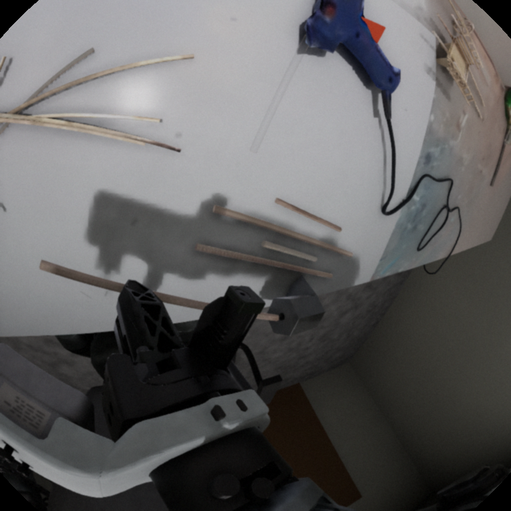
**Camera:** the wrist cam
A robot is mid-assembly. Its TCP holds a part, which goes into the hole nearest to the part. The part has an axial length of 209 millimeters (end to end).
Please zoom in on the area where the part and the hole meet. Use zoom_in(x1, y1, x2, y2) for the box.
zoom_in(240, 270, 340, 370)
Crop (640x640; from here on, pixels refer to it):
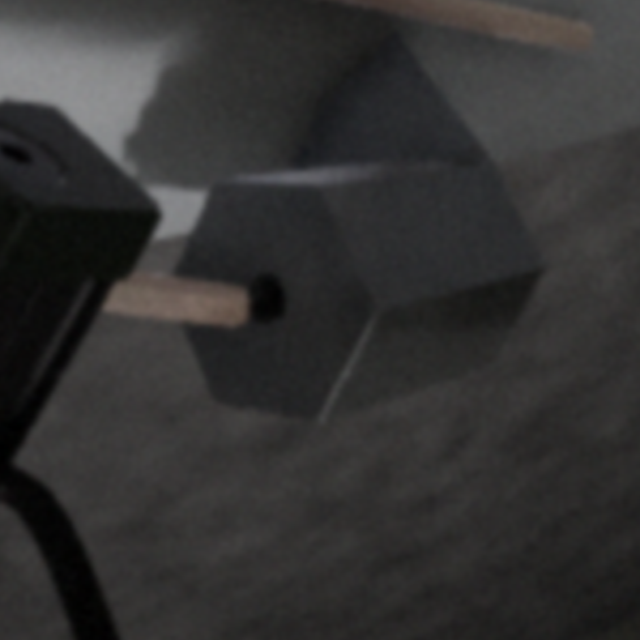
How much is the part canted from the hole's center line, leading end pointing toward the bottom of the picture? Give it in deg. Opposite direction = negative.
13
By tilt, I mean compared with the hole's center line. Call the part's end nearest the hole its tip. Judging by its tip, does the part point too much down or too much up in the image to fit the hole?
down
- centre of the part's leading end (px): [235, 306]
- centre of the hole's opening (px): [265, 299]
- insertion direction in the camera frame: [0.71, 0.07, 0.70]
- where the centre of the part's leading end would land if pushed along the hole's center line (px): [261, 301]
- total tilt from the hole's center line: 13°
